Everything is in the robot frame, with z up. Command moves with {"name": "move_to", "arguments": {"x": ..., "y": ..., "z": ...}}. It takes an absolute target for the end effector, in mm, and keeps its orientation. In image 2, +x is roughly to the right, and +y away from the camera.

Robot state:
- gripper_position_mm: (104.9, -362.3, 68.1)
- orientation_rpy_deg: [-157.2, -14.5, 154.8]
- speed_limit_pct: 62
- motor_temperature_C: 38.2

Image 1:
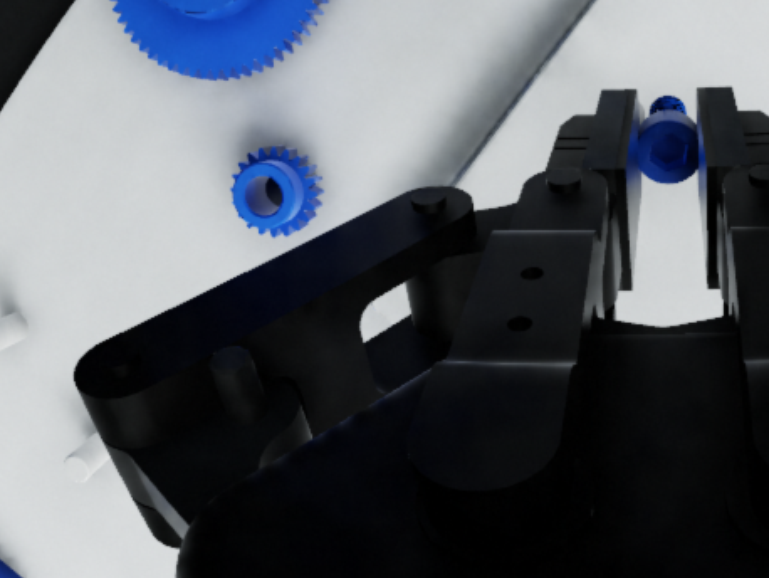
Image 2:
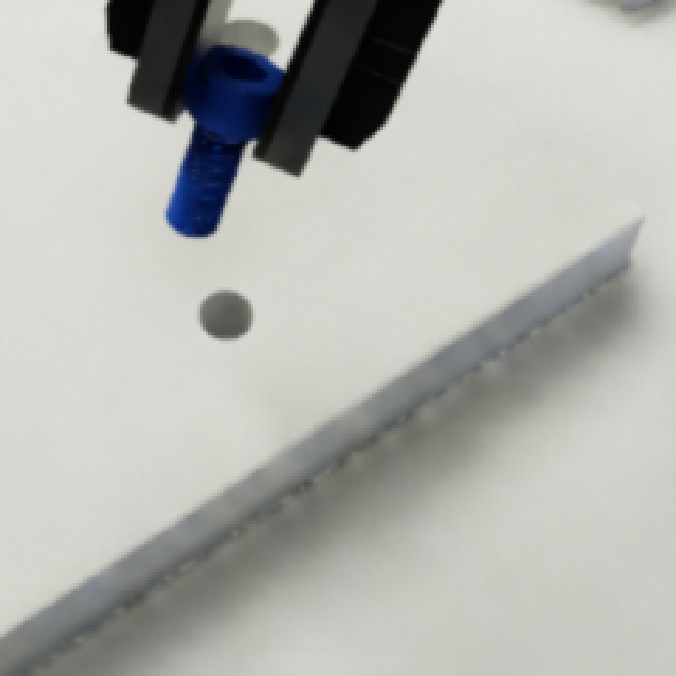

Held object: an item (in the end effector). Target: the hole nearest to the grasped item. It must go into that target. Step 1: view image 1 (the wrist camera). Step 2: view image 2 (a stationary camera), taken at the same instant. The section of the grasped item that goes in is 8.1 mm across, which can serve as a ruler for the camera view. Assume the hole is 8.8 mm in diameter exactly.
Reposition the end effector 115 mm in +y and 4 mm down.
{"name": "move_to", "arguments": {"x": 104.9, "y": -247.3, "z": 64.1}}

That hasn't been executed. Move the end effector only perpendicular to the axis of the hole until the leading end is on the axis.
{"name": "move_to", "arguments": {"x": 109.4, "y": -364.1, "z": 68.1}}
